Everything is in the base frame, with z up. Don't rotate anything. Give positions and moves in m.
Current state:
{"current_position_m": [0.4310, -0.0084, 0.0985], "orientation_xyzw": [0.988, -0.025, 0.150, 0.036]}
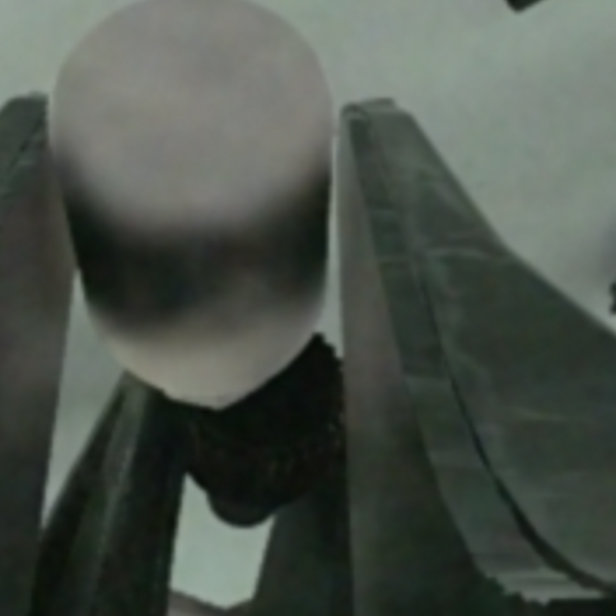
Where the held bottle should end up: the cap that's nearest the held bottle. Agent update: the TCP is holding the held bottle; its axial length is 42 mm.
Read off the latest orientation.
[0.988, -0.025, 0.150, 0.036]
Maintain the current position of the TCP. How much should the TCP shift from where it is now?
[0.0000, 0.0000, 0.0000]
